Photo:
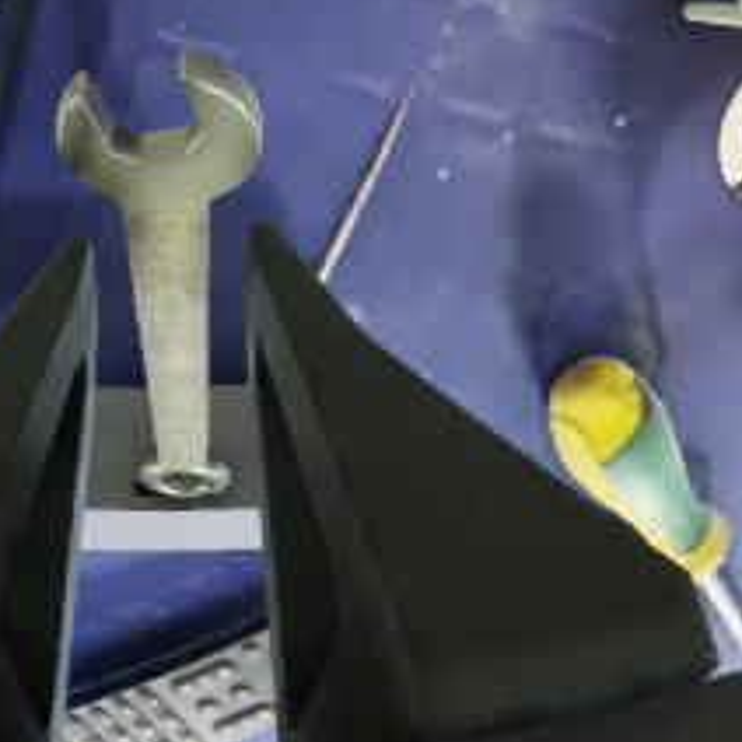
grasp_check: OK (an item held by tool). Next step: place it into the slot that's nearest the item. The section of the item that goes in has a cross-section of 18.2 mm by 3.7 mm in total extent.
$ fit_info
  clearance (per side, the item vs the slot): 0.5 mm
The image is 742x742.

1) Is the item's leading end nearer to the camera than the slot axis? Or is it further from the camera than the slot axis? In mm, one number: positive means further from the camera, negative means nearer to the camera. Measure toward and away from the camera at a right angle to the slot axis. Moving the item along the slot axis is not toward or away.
-2.2
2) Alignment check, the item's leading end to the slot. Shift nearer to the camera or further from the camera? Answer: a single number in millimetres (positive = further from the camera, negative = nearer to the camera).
2.2
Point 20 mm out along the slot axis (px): (174, 440)
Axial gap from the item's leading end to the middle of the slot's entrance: 2.4 mm
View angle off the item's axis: 20°
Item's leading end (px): (185, 490)
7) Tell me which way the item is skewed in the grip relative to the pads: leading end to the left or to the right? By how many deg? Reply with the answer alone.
Right, 2°
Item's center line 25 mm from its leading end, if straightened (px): (183, 429)
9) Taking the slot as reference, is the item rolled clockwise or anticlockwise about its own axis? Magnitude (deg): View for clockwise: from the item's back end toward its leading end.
Clockwise, 2°
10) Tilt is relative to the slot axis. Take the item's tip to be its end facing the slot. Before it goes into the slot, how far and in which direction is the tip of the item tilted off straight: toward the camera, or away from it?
10° away from the camera
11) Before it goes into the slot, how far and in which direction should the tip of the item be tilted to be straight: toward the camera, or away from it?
10° toward the camera
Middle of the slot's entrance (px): (176, 487)
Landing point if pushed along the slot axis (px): (185, 495)
